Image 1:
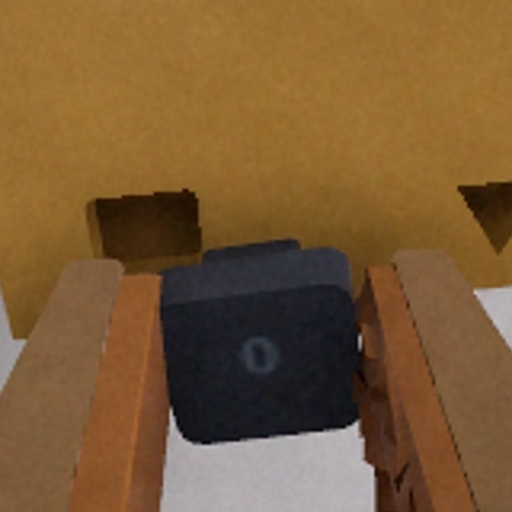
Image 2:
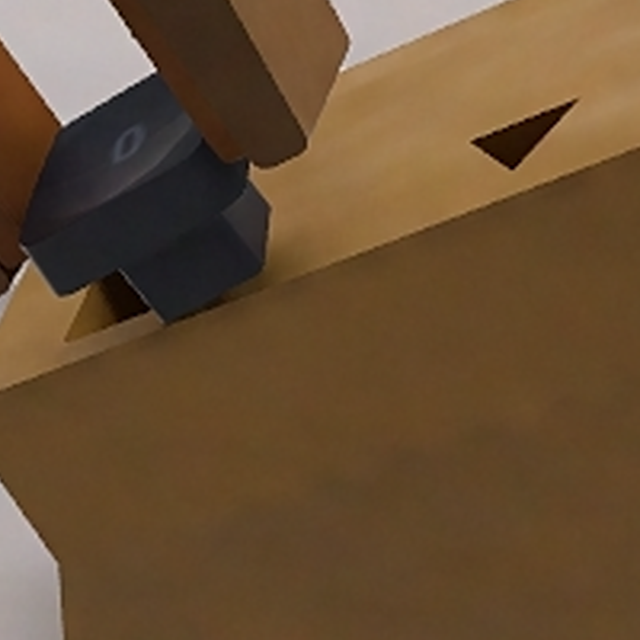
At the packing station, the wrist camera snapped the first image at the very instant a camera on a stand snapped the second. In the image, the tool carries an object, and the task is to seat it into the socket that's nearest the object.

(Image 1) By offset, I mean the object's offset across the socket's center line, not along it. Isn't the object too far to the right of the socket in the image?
Yes

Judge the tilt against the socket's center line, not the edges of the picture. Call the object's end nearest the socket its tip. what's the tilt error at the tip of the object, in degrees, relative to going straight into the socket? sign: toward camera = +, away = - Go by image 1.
+7°

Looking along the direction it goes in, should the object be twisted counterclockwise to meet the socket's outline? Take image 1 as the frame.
No.

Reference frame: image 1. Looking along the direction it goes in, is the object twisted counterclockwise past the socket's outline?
Yes.

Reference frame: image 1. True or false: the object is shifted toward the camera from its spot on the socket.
False

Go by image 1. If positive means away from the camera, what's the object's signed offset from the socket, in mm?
+4 mm

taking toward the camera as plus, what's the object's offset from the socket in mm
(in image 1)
-4 mm

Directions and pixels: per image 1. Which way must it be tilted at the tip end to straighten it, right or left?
left

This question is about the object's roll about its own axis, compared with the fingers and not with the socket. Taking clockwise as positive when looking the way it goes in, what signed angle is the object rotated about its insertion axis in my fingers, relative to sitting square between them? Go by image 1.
-7°

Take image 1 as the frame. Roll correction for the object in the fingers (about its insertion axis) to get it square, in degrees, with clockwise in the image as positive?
7°

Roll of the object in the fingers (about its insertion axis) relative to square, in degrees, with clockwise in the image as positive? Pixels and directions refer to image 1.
-7°
